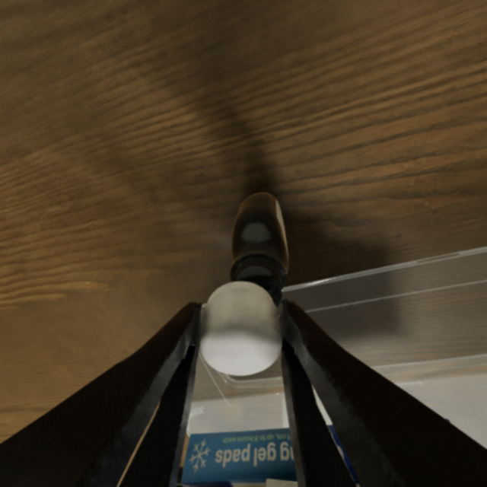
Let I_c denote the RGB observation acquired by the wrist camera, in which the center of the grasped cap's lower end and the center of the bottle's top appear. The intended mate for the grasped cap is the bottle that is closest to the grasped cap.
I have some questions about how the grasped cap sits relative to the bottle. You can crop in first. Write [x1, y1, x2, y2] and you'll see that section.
[190, 260, 310, 380]
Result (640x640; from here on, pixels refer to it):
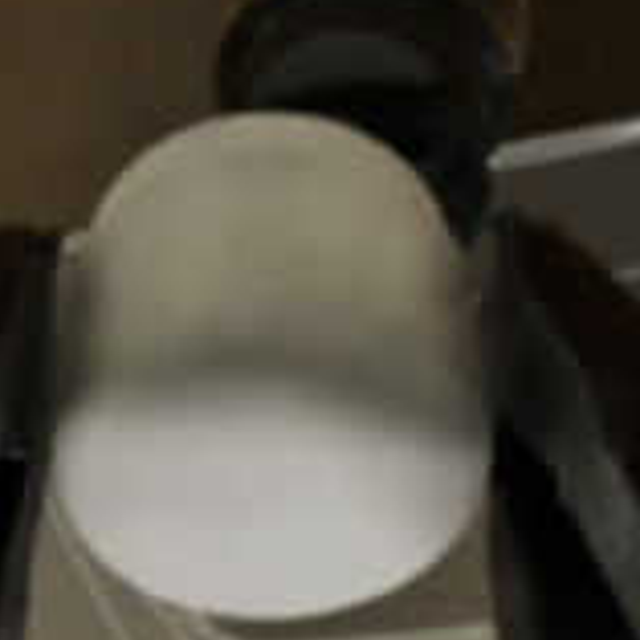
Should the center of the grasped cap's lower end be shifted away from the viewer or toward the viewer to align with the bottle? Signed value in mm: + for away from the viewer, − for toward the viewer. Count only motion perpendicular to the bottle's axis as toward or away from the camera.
-0.7
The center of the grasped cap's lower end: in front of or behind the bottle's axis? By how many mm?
behind, 0.7 mm
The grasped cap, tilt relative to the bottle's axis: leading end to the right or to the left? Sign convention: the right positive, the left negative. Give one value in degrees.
-8.3
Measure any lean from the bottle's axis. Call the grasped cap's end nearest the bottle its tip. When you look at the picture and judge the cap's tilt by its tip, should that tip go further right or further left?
The tip should go further right.
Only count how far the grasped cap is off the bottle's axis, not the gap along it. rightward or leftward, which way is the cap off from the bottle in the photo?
leftward
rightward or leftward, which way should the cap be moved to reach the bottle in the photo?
rightward
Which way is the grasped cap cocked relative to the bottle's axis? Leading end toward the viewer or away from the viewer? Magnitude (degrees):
away, 1.1°
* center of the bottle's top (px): (351, 187)
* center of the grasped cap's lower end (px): (268, 260)
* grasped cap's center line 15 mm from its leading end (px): (271, 406)
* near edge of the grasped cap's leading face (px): (288, 110)
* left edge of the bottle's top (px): (213, 164)
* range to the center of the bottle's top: 11.2 cm
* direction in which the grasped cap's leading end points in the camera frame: [-0.03, -0.42, 0.91]
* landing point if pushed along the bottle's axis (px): (283, 183)
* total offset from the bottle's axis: 5.9 mm
